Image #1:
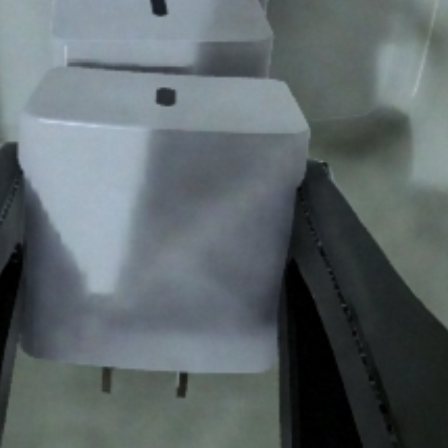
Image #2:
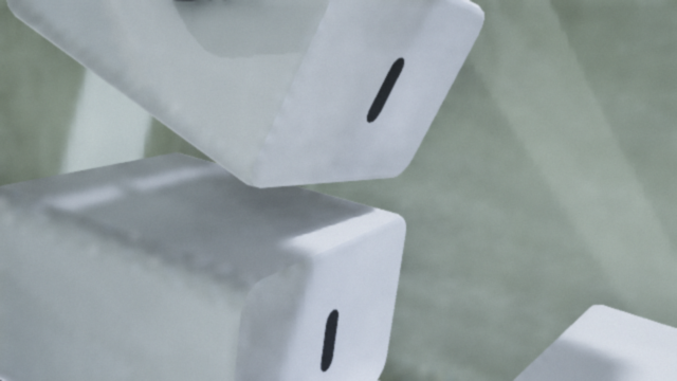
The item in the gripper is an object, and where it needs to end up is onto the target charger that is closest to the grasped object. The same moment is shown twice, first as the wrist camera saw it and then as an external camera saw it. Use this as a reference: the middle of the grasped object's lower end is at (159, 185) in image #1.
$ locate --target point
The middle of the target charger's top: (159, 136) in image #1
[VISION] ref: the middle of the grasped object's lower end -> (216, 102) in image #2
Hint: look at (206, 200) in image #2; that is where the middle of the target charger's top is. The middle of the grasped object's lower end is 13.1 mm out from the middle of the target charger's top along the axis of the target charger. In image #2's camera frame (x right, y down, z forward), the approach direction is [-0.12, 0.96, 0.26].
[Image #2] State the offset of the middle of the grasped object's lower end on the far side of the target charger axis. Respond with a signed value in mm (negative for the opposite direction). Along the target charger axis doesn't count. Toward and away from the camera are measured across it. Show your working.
Image #2: leading end at (216, 102), target charger at (206, 200)
Image #1: leading end at (159, 185), target charger at (159, 136)
Let g be the gap along the axis, d the offset away from image #2's camera, and s the offset to the right in image #2
s ≈ 0.2 mm
In image #2 it looks 12.9 mm out along the axis: 0.96 g + 0.29 d = 12.9
In image #1 it looks -1.1 mm across the axis (right is positive): -0.87 d - 0.5 s = -1.1
Solving: g = 13.1 mm, d = 1.1 mm
Final answer: 1.1

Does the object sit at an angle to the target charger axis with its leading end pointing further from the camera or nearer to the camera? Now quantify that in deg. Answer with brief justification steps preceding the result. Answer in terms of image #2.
If it were straight, the object would be seen about 80° from end-on
It's seen about 75° from end-on
Its rear end leans 80 - 75 = 5° nearer to the camera, so its leading end points further from the camera
Final answer: 5° further

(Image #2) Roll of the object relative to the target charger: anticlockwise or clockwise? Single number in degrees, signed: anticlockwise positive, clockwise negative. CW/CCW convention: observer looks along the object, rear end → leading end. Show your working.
Across its leading end, its midline runs from (113, 32) to (337, 185)
Matched to the target charger, that would run from (110, 31) to (339, 185)
So it's rolled about 1° clockwise
Final answer: -1

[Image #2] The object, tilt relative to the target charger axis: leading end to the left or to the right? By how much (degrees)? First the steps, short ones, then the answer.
Leading end at (216, 102)
10 mm back along its center line: (246, 33)
If it were straight, that would be at (222, 26)
The difference has a component of 24.4 px to the right
At about 7.88 px/mm, that's 24.4 / 7.88 = 3.1 mm
Its rear end leans asin(3.1 / 10) = 18° that way, so its leading end points to the left
Final answer: 18° left
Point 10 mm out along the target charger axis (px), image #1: (164, 171)
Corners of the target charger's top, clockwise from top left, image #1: (53, 40), (273, 39), (246, 209), (60, 214)
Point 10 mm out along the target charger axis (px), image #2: (212, 127)
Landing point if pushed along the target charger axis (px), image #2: (208, 198)
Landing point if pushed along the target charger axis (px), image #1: (153, 138)

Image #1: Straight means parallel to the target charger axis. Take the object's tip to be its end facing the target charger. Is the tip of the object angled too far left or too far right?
Too far right

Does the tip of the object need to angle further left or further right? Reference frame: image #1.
Further left
